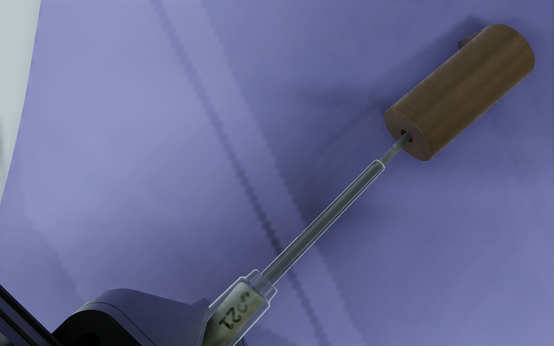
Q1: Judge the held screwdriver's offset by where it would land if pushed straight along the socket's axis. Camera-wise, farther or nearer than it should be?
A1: Nearer

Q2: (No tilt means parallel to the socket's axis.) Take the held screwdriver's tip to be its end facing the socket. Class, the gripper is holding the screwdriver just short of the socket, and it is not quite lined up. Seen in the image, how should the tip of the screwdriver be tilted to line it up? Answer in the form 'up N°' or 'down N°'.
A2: down 5°

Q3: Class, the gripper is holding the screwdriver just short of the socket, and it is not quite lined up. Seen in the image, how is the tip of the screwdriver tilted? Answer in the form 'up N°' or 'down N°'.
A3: up 5°

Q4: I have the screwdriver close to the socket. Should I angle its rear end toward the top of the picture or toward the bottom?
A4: Top
